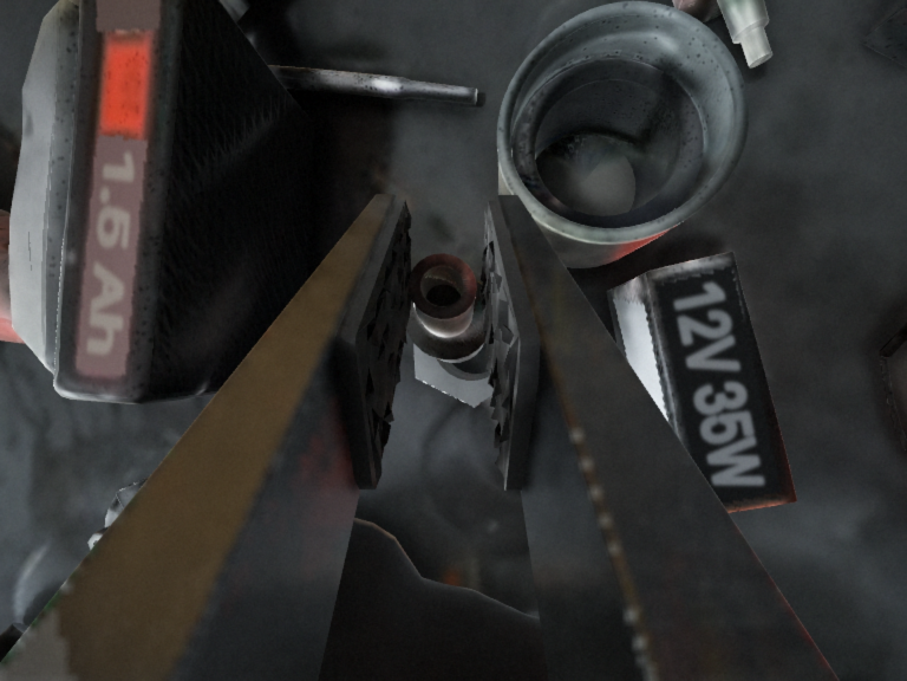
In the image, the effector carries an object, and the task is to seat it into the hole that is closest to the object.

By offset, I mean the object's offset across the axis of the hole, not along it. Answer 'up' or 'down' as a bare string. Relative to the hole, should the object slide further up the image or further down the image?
down
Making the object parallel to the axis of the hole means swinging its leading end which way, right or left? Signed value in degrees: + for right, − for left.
3
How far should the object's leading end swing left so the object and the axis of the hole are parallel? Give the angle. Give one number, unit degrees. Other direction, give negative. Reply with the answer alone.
-3
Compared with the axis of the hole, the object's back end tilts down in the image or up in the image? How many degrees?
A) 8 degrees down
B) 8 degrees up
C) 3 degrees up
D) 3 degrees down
B
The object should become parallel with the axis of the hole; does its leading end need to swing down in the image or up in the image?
Up
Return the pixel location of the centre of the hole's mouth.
[469, 341]
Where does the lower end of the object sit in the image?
[453, 329]
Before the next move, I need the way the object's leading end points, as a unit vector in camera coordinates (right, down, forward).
[0.05, 0.14, 0.99]
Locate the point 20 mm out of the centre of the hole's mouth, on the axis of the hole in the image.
[465, 341]
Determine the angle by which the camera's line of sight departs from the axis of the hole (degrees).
3
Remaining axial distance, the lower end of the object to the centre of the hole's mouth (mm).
Hard to tell when looking along the axis: probably 5 to 19 mm. A look from the side would help.
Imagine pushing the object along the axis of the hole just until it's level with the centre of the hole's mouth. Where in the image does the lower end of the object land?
[456, 330]
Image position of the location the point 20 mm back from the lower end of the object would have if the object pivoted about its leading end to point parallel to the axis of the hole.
[446, 327]
